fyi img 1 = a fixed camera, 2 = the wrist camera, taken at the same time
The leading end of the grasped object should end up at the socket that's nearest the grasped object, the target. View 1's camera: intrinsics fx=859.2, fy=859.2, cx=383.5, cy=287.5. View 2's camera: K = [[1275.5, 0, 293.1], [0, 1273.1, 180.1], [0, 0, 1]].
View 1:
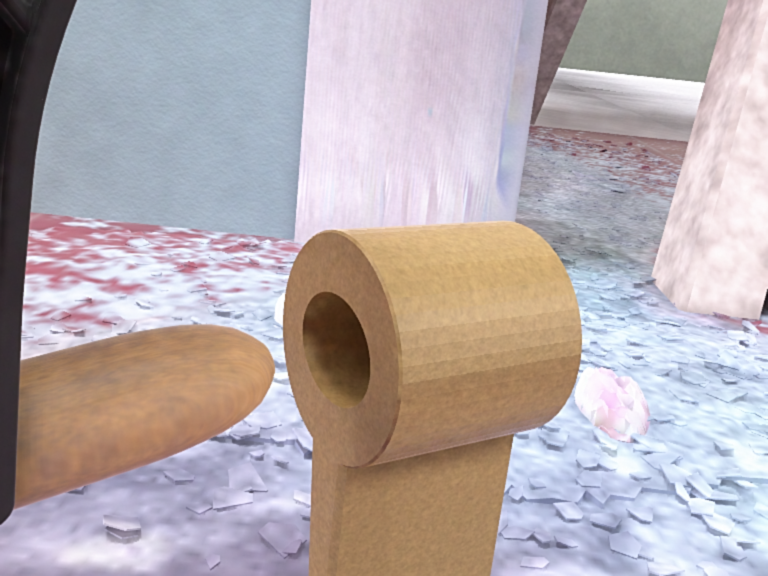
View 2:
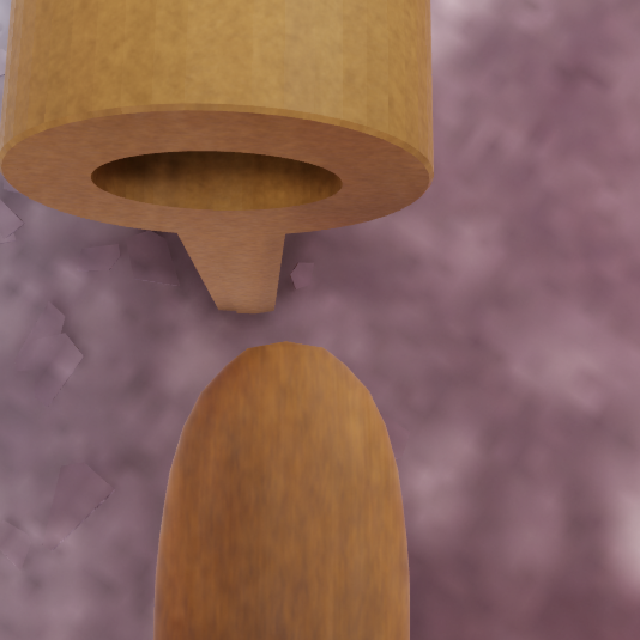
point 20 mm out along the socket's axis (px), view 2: [211, 341]
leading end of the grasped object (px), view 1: [268, 358]
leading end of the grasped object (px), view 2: [286, 341]
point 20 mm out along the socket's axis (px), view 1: [252, 360]
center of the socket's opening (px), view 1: [334, 349]
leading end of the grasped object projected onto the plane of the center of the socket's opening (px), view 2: [289, 174]
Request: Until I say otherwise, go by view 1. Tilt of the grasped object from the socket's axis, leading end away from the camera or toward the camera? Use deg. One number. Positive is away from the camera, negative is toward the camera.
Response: -3.4
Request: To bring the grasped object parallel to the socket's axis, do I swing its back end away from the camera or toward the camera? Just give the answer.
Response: toward
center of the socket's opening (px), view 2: [217, 182]
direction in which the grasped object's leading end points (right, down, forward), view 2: [0.01, -0.99, 0.14]
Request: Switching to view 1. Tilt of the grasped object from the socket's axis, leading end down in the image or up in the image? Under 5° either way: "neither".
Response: up
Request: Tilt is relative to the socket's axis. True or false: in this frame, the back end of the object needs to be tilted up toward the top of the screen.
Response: True
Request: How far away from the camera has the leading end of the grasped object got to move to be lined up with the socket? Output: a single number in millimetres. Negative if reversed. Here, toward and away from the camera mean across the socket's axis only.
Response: 10
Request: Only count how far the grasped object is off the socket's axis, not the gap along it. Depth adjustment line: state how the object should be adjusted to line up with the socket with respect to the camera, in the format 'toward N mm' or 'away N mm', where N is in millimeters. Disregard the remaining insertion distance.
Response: away 10 mm
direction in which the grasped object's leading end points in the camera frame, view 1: [0.84, -0.23, 0.48]
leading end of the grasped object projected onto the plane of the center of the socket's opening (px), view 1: [355, 346]
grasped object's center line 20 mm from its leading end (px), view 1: [174, 386]
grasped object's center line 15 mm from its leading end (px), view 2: [285, 471]
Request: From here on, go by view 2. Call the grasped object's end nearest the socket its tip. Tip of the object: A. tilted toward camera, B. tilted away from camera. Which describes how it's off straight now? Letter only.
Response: A
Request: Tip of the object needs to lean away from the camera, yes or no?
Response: Yes
